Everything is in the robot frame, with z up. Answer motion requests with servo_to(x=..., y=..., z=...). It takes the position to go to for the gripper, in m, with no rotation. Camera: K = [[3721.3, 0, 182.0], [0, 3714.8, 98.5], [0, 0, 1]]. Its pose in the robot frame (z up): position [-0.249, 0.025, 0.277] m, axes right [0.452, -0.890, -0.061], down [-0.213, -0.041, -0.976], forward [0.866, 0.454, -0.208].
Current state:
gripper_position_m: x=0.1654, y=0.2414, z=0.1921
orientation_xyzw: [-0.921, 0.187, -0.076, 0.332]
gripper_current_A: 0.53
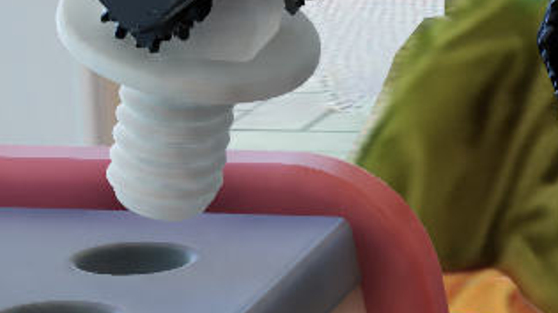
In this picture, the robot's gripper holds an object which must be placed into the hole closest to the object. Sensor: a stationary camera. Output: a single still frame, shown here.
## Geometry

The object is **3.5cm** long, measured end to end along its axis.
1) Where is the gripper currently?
x=0.1654, y=0.2414, z=0.1921
